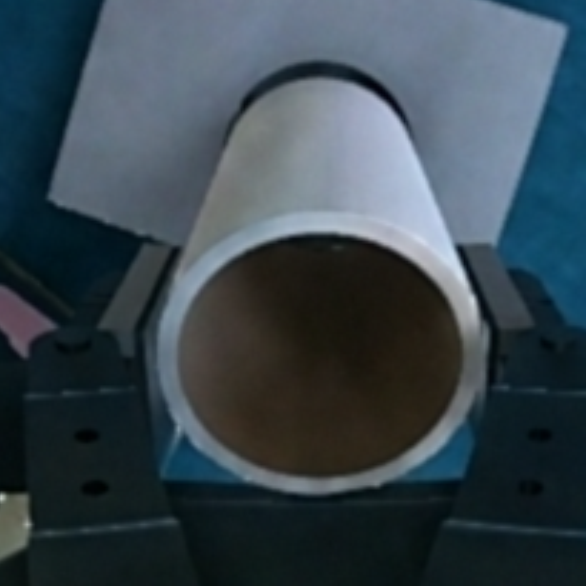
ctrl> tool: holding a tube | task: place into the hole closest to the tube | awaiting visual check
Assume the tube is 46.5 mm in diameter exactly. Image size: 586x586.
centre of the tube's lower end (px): (319, 172)
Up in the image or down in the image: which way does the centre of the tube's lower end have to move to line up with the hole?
up
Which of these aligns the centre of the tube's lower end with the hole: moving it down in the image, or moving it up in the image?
up
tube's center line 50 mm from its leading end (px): (319, 247)
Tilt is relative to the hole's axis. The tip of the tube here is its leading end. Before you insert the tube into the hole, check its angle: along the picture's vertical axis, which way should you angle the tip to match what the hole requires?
Down
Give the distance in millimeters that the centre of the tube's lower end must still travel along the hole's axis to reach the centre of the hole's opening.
Hard to tell when looking along the axis: probably 0 to 9 mm. A look from the side would help.
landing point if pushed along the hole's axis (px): (319, 169)
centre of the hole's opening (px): (318, 156)
